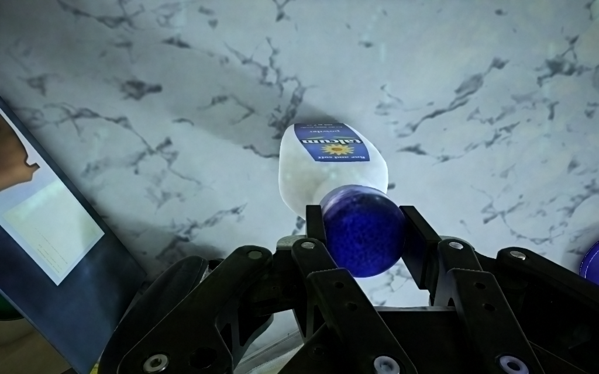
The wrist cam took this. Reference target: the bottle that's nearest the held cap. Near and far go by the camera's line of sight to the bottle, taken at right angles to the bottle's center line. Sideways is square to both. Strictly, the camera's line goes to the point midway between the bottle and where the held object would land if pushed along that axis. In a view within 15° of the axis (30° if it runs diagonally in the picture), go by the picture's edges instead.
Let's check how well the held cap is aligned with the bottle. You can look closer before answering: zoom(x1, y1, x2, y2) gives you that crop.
zoom(270, 150, 420, 300)
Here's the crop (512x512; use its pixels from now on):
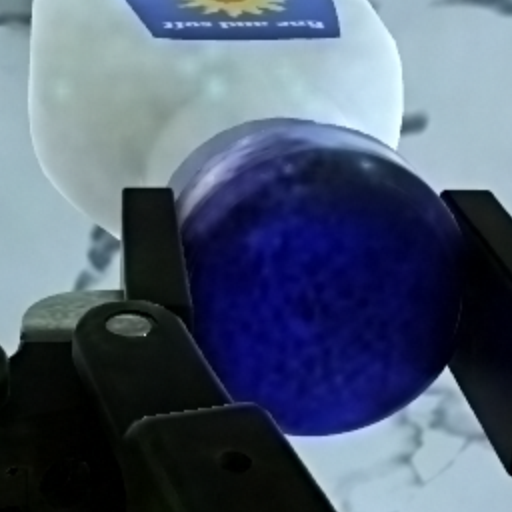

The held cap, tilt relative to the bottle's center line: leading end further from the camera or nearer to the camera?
further

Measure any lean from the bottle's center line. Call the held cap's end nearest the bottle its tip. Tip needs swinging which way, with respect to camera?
Toward the camera.

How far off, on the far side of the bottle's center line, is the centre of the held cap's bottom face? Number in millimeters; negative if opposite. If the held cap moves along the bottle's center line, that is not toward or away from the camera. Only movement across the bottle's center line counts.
-2.6

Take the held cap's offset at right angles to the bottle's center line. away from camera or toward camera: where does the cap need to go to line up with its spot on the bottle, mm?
away from camera, 2.6 mm

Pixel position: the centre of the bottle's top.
(271, 226)

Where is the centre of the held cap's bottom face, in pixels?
(300, 259)

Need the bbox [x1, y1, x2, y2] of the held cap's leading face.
[158, 123, 443, 386]

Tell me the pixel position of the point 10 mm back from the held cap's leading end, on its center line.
(314, 286)

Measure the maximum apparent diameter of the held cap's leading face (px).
288

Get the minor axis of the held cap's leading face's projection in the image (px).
261

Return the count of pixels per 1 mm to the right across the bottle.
6.5

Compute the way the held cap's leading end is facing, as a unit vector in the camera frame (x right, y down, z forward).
[-0.02, -0.26, 0.97]

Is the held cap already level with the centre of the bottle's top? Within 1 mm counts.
no

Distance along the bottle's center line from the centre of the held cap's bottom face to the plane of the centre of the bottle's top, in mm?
16.3 mm

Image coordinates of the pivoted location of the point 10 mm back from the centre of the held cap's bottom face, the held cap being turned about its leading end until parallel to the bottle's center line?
(318, 295)

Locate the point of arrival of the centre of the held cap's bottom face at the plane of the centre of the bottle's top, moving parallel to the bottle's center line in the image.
(276, 208)

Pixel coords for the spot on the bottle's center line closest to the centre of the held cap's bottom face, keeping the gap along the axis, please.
(294, 279)
